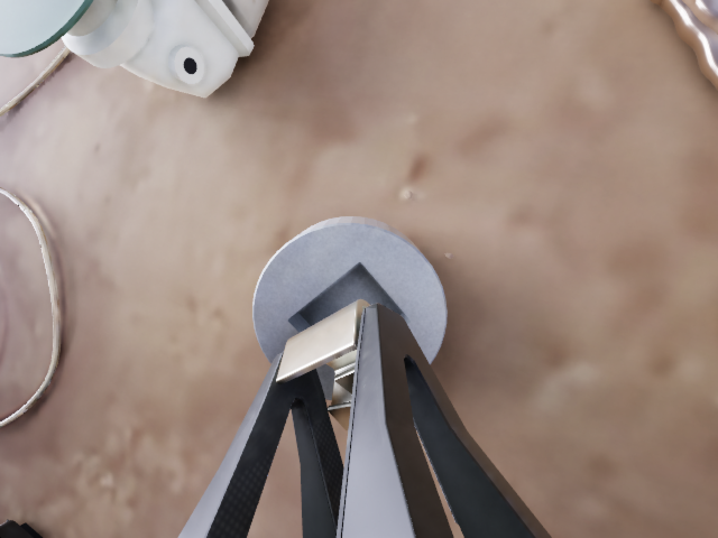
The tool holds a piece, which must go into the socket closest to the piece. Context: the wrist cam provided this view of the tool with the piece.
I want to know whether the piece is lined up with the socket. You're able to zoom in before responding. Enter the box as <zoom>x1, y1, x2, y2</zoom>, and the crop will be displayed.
<zoom>230, 180, 480, 430</zoom>
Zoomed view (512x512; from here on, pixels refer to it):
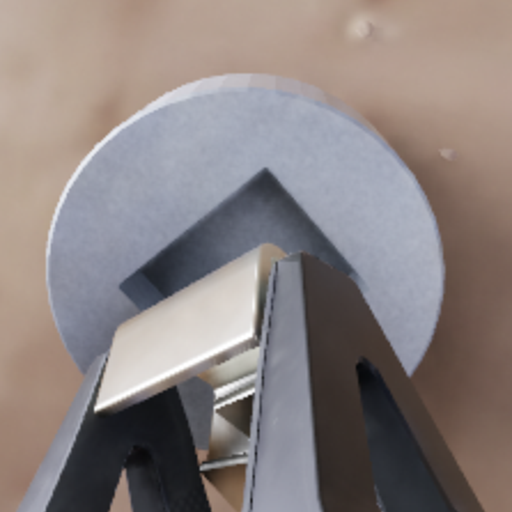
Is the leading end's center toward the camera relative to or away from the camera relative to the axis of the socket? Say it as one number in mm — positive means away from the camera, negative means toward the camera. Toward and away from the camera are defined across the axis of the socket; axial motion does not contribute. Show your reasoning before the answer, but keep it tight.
Leading end at (241, 316), socket at (243, 287)
Gap along the axis ≈ 16.7 mm
Pushed straight in, it lands at (246, 275)
Its miss has a component of 12.3 px toward the camera
Scale that way ≈ 4.78 px/mm
Offset = 12.3 / 4.78 = 2.6 mm
Answer: -2.6
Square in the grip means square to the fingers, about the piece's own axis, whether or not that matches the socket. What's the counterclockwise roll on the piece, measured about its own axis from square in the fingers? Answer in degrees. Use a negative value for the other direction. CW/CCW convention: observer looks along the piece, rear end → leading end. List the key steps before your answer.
Across its leading end, its midline runs from (189, 279) to (287, 350)
Square in the fingers, that would run from (191, 278) to (285, 351)
So it's rolled about 2° counterclockwise
Answer: 2
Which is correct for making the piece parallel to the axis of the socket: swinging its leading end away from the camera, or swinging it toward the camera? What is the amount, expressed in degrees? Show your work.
If it were straight, the piece would be seen about 28° from end-on
It's seen about 53° from end-on
Its rear end leans 53 - 28 = 25° away from the camera, so its leading end points toward the camera
Answer: away, 25°
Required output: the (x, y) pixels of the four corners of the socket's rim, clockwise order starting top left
(116, 286), (266, 166), (371, 289), (223, 396)
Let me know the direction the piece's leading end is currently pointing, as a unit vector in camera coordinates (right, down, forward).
[0.05, -0.65, 0.76]
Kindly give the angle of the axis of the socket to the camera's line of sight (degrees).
25°
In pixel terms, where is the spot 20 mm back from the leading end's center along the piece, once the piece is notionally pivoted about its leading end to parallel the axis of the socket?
(232, 386)
